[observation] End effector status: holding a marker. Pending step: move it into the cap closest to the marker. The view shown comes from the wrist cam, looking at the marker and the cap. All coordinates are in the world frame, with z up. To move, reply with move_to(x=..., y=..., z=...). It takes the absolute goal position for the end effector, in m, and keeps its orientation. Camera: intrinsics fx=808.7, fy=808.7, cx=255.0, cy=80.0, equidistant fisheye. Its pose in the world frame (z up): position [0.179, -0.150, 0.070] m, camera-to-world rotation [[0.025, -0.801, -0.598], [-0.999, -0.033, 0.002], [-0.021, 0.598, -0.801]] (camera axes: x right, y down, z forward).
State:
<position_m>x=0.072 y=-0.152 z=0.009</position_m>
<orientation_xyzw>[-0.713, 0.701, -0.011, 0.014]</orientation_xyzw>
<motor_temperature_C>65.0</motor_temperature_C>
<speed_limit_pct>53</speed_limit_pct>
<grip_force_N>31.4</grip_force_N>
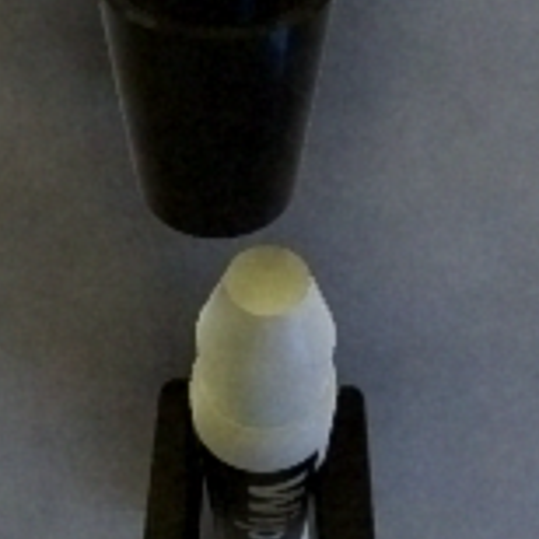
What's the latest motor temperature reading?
65.0 C
